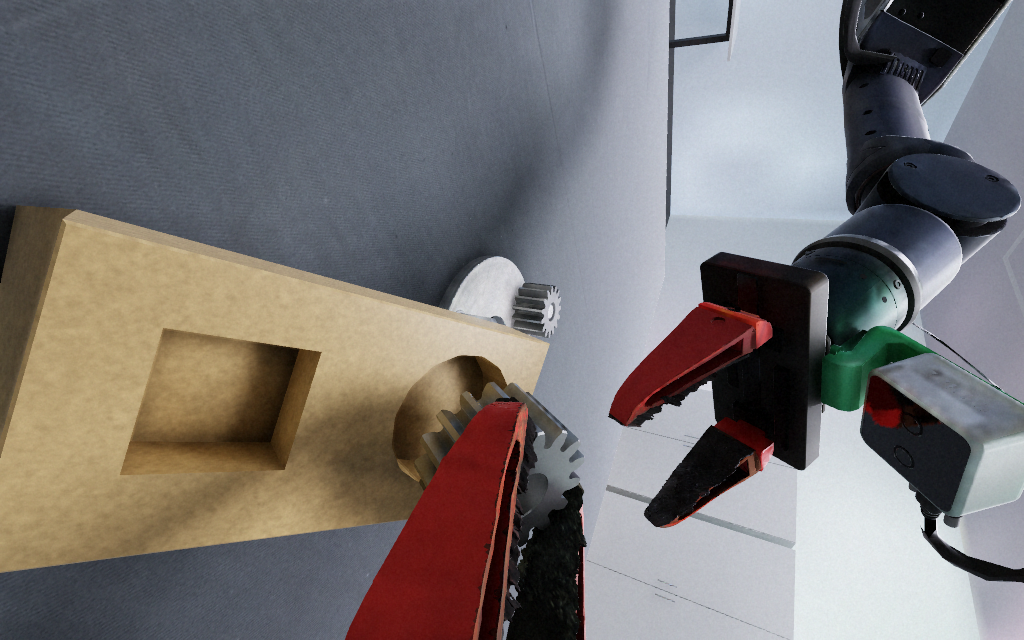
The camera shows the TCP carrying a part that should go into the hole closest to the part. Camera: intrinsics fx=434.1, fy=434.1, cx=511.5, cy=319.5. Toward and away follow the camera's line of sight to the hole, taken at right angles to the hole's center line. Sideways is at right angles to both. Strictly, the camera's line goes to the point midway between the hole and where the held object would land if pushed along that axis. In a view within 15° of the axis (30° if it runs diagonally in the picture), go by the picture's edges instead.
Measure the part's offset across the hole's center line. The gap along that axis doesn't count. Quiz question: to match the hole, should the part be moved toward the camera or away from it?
Toward it
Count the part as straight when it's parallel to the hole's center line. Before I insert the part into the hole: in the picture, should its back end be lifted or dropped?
Lifted
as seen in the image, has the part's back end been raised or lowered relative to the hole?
it's been lowered.
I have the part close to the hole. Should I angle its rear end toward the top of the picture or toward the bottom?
Top
